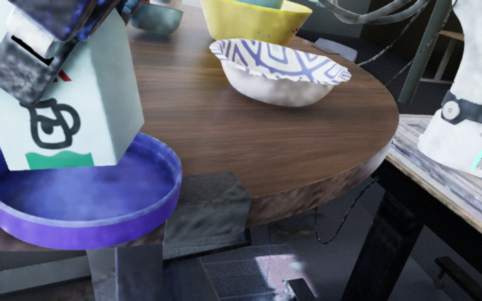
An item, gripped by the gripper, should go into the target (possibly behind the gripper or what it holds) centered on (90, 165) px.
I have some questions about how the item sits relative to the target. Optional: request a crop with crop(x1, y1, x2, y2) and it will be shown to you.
crop(0, 21, 280, 301)
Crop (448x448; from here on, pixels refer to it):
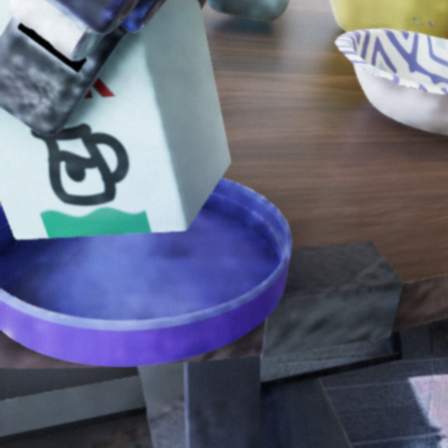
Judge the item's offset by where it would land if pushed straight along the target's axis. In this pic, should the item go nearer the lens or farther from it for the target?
Nearer
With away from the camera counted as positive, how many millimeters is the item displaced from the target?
5.6 mm
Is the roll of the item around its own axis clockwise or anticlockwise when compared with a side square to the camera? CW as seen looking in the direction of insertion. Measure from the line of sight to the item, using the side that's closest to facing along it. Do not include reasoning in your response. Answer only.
clockwise
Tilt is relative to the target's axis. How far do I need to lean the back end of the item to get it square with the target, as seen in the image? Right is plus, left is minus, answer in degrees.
13°
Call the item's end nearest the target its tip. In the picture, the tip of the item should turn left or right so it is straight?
left
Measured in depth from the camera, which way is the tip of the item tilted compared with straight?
Toward the camera
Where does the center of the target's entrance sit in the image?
(144, 231)
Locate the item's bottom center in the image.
(135, 198)
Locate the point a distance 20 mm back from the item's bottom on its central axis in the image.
(118, 139)
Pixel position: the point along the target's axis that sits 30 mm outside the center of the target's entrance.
(144, 145)
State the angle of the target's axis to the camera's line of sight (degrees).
59
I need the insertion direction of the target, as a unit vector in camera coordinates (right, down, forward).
[-0.18, 0.87, 0.46]
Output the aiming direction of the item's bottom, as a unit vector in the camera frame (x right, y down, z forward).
[0.08, 0.89, 0.44]
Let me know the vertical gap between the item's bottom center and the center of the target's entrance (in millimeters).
9.1
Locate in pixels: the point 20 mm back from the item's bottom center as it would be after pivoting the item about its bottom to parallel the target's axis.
(134, 140)
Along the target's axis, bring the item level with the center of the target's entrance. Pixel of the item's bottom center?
(135, 222)
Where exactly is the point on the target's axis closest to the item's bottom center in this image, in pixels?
(144, 206)
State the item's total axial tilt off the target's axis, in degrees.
15
